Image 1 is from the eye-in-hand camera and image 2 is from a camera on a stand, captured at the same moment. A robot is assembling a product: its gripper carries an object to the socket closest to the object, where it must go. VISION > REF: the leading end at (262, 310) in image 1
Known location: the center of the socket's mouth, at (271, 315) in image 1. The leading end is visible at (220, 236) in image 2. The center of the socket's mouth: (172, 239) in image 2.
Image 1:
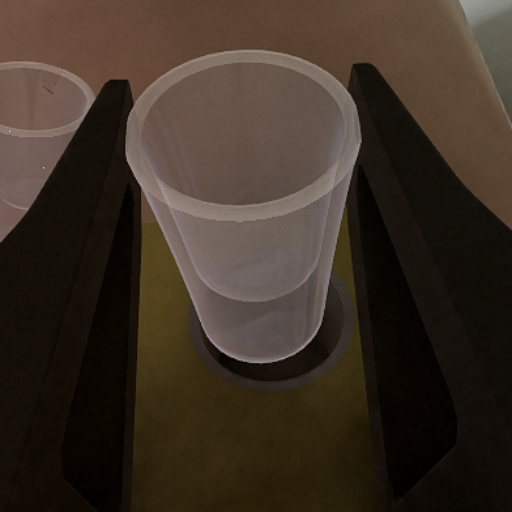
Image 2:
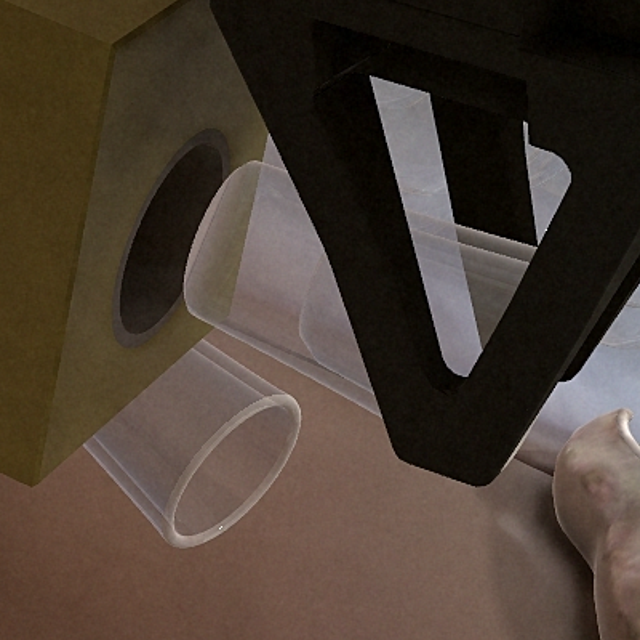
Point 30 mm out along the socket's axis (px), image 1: (267, 227)
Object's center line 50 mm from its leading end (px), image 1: (243, 127)
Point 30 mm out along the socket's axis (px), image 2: (353, 317)
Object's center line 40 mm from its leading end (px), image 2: (467, 341)
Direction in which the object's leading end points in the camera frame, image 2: [-0.89, -0.38, 0.25]
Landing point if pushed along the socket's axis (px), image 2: (181, 219)
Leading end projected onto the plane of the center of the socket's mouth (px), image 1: (263, 326)
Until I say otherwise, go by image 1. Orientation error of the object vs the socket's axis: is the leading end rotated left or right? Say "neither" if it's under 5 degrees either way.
neither
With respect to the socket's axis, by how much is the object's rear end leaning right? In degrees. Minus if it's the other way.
-1
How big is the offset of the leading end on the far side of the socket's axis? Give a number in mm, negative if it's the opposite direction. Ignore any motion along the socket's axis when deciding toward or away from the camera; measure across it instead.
-2.7
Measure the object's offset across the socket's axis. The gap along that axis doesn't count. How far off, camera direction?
2.7 mm too close to the camera.
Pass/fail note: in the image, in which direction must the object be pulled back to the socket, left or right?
Right
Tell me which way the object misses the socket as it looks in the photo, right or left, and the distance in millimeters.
Left, 1.8 millimeters
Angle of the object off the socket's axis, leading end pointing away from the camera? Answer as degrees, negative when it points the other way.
0
